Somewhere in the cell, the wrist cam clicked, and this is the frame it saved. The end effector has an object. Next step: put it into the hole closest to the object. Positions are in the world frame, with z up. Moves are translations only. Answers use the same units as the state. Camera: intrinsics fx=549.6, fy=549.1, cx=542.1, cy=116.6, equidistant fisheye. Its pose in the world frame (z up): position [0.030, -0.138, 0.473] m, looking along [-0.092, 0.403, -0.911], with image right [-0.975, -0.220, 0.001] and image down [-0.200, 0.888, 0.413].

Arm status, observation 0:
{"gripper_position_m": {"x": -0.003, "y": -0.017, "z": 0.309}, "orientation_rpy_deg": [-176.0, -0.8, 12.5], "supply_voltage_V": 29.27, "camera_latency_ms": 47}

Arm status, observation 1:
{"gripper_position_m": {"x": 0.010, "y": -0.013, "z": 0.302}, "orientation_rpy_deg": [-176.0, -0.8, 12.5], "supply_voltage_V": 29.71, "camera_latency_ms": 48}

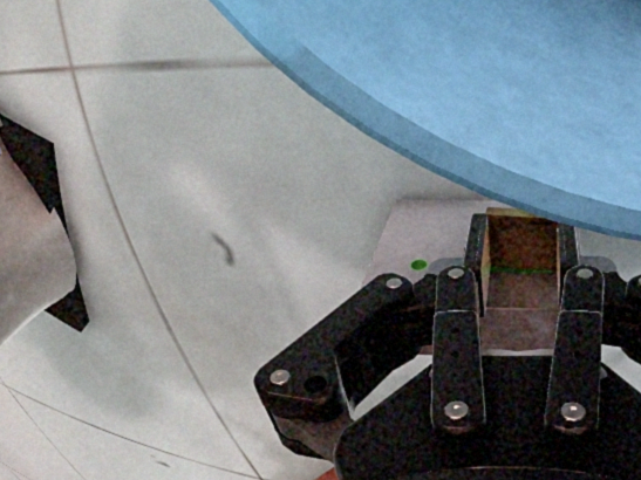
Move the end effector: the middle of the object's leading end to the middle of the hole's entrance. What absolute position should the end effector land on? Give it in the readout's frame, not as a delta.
{"x": 0.009, "y": -0.012, "z": 0.302}
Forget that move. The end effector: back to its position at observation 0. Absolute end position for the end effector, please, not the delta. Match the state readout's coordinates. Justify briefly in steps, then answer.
Now at {"x": 0.010, "y": -0.013, "z": 0.302}
Move by {"x": -0.013, "y": -0.004, "z": 0.007}
x: 0.010 - 0.013 = -0.003
y: -0.013 - 0.004 = -0.017
z: 0.302 + 0.007 = 0.309
So: {"x": -0.003, "y": -0.017, "z": 0.309}
